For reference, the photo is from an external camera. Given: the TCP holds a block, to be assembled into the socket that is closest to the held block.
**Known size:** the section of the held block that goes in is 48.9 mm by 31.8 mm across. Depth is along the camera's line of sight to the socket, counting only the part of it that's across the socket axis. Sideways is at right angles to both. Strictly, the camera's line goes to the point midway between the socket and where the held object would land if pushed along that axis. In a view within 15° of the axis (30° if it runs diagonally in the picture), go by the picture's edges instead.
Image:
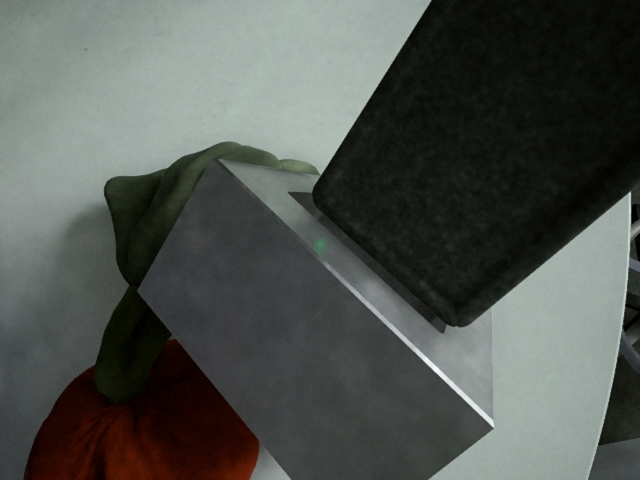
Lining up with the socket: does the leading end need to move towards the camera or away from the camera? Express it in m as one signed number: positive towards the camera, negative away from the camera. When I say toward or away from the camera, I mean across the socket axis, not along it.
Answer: -0.0007

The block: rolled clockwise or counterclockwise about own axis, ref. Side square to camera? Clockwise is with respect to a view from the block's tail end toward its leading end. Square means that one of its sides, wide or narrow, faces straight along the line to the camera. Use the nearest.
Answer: Clockwise

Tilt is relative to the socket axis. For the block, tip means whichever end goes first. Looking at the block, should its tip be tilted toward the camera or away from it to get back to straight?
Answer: toward

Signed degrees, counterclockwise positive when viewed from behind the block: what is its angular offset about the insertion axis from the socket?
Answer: +2

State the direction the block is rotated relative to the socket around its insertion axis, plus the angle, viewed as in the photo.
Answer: counterclockwise, 2°

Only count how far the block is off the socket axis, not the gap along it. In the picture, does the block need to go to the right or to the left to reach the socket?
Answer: It needs to go to the left.

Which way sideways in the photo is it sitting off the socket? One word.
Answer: right

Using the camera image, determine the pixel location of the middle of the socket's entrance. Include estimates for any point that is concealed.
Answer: (377, 249)

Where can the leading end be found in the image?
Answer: (395, 246)

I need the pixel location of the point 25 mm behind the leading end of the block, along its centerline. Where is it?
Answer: (458, 173)

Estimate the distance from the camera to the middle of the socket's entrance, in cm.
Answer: 10.3 cm

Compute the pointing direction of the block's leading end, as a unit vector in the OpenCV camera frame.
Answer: [-0.50, 0.71, 0.50]

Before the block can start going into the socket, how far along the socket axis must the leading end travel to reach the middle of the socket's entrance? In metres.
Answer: 0.0039 m

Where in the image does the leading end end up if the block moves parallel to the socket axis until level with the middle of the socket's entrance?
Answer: (386, 257)
